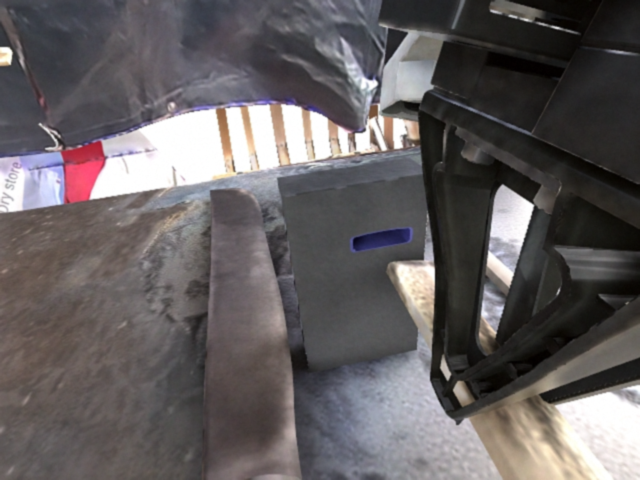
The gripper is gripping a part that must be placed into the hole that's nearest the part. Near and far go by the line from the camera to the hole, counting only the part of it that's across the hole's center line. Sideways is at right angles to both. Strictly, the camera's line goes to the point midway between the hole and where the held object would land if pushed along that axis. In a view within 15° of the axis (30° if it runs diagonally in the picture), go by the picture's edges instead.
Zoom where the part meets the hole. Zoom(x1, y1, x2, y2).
zoom(270, 130, 610, 470)
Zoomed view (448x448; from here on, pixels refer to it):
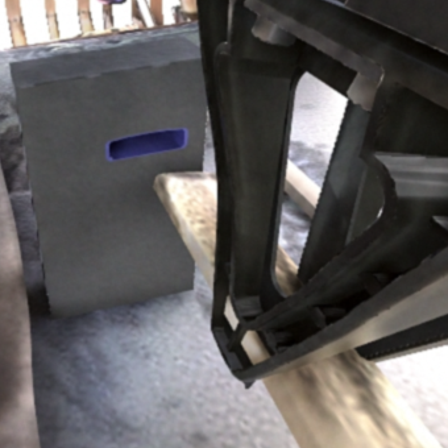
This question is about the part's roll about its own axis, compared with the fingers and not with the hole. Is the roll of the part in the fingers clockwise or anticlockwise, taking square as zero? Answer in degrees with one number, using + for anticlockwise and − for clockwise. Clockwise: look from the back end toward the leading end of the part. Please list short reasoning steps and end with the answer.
Across its leading end, its midline runs from x=154, y=180 to x=221, y=179
Square in the fingers, that would run from x=154, y=178 to x=220, y=181
So it's rolled about 3° anticlockwise
Answer: 3
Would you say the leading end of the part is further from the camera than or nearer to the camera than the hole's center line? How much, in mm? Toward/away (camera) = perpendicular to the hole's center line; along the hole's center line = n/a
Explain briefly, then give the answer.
Leading end at x=188, y=180, hole at x=147, y=143
Gap along the axis ≈ 4.9 mm
Pushed straight in, it lands at x=181, y=171
Its miss has a component of 42.4 px further from the camera
Scale that way ≈ 2.62 px/mm
Offset = 42.4 / 2.62 = 16.2 mm
Answer: Further, 16.2 mm
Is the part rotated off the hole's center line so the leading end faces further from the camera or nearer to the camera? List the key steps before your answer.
If it were straight, the part would be seen about 43° from end-on
It's seen about 45° from end-on
Its back end leans 45 - 43 = 2° further from the camera, so its leading end points nearer to the camera
Answer: Nearer
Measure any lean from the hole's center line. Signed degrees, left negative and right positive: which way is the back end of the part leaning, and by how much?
-2°
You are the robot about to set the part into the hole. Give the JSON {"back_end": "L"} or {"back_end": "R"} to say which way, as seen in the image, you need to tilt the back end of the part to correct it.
{"back_end": "R"}
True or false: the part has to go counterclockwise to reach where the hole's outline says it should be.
True.
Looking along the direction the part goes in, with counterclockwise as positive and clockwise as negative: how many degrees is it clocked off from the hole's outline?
-12°
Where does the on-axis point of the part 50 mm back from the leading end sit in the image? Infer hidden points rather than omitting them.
x=286, y=323
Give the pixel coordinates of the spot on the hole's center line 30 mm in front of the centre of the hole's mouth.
x=190, y=205
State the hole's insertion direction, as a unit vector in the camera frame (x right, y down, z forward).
[-0.18, -0.49, 0.85]
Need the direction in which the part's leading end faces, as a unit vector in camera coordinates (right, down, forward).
[-0.18, -0.53, 0.83]
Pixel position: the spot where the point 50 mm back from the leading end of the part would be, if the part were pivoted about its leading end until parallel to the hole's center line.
x=290, y=315
